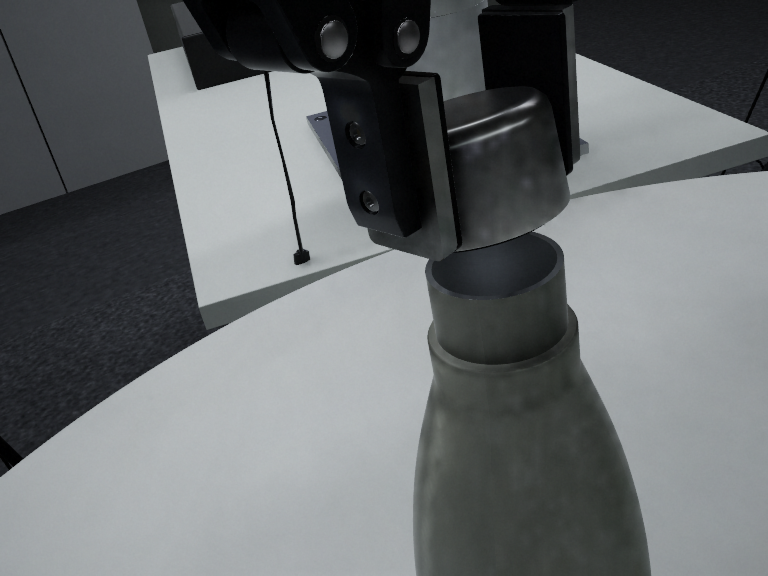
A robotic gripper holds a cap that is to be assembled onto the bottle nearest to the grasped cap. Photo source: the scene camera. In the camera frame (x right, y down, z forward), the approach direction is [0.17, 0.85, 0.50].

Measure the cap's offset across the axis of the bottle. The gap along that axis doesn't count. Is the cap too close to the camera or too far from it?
Too far

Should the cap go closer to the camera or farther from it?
Closer

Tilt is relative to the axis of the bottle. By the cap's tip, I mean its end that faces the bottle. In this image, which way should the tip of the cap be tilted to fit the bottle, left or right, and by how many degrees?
Left, 7 degrees

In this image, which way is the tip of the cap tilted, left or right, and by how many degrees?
Right, 7 degrees

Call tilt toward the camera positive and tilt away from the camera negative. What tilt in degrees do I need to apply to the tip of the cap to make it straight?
-8°

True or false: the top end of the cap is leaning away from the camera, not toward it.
True

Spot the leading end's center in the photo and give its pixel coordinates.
[485, 221]

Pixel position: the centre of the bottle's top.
[493, 261]

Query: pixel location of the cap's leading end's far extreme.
[483, 196]

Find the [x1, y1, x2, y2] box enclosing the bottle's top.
[424, 228, 564, 299]

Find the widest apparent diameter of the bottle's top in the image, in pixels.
140

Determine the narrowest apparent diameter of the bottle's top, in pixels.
69

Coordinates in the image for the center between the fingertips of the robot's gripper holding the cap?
[480, 210]

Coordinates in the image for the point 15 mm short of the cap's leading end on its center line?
[469, 159]

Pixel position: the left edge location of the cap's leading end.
[403, 242]

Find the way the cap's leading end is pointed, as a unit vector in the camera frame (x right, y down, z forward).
[0.29, 0.89, 0.36]

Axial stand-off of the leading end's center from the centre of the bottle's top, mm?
9 mm

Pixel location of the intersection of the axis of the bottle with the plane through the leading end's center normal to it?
[489, 226]

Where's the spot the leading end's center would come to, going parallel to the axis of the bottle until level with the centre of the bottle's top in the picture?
[489, 256]
